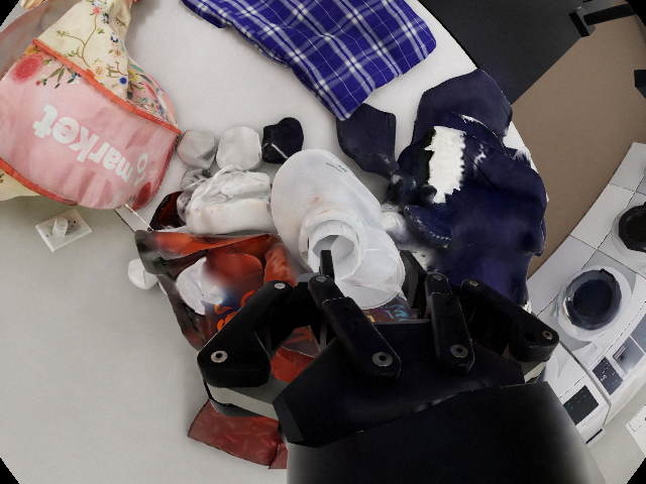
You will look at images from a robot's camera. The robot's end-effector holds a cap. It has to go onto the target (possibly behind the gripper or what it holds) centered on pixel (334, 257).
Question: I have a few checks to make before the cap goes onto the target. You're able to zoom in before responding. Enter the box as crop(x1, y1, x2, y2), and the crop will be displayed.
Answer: crop(260, 170, 440, 350)
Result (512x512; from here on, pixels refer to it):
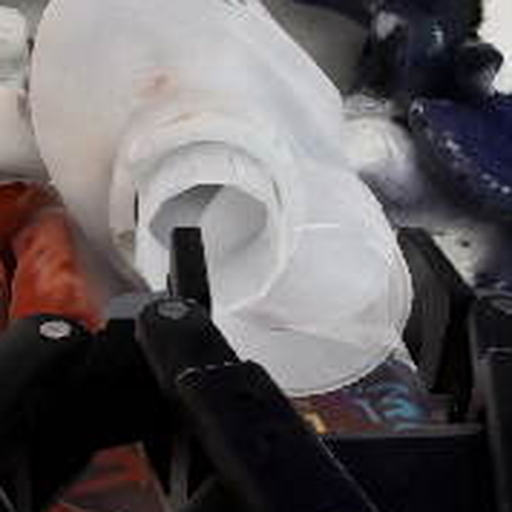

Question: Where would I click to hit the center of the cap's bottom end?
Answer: (291, 251)

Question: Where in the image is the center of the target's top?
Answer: (212, 248)

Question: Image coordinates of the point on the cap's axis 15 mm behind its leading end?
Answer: (302, 286)

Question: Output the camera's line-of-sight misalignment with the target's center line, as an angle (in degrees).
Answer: 24.3

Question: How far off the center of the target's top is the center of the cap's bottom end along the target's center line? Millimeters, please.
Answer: 22.0 mm

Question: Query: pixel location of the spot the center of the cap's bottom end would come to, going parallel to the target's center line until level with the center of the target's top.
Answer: (279, 215)

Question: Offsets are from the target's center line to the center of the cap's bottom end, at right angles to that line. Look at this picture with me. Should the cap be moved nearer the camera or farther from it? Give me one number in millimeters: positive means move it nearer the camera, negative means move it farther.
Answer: -4.8 mm

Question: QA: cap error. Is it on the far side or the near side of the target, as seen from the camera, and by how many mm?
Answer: Near side, 4.8 mm

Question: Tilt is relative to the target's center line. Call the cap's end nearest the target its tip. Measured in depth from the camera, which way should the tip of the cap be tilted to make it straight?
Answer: Away from the camera

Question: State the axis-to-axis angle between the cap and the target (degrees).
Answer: 5.8
